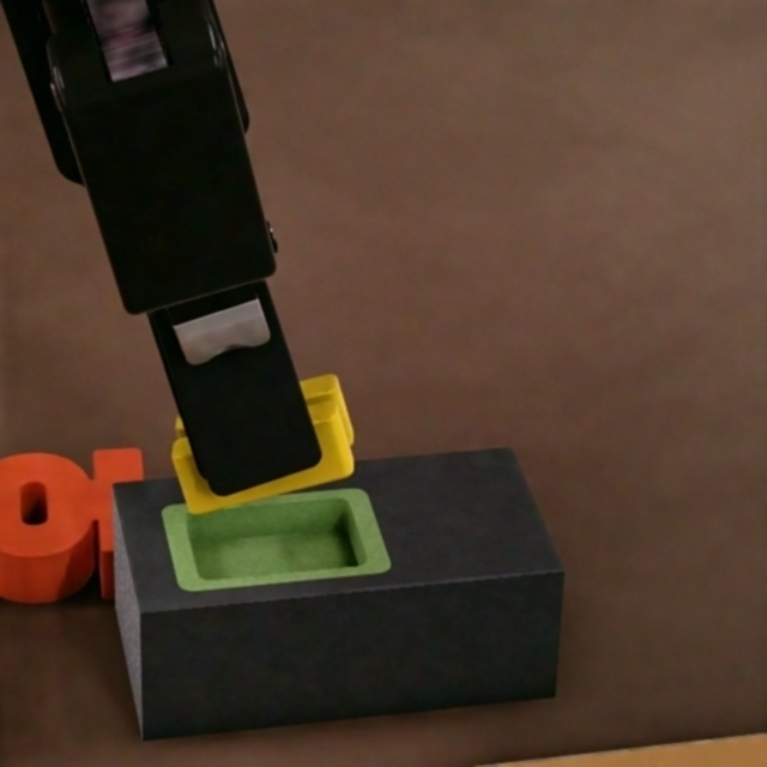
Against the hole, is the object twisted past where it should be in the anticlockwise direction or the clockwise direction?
clockwise
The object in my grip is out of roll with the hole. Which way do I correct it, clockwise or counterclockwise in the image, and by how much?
Counterclockwise, by 9°.
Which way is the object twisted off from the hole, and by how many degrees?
Clockwise, 9°
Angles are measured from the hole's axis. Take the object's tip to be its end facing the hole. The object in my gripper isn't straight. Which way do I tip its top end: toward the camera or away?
Toward the camera.
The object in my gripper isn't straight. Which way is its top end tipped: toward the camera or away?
Away from the camera.
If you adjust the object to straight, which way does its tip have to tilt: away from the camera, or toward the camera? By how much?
Away from the camera, 10 degrees
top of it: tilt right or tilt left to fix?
right
